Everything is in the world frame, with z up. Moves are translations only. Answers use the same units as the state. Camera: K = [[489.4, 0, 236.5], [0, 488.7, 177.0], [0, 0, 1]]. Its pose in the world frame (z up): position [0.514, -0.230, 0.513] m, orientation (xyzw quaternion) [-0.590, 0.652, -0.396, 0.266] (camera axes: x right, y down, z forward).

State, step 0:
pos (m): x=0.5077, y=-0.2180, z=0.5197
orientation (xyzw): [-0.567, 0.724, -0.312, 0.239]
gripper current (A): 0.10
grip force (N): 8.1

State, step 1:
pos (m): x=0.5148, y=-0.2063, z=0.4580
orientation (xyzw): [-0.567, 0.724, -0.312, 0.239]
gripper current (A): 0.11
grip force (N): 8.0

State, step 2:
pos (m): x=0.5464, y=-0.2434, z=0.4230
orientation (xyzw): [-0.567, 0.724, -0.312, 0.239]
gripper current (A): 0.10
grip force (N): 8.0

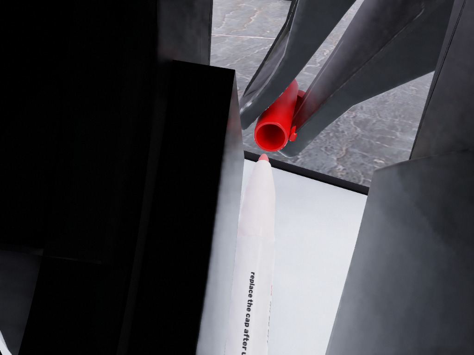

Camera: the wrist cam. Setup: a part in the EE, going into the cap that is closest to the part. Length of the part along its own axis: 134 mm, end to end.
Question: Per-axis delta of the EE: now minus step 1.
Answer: x=0.0316, y=-0.0371, z=-0.0350
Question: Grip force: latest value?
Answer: 8.0 N
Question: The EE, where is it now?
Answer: x=0.5464, y=-0.2434, z=0.4230
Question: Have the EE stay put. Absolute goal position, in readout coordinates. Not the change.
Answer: x=0.5464, y=-0.2434, z=0.4230
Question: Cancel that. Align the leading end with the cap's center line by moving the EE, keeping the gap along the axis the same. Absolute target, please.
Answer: x=0.5463, y=-0.2437, z=0.4213
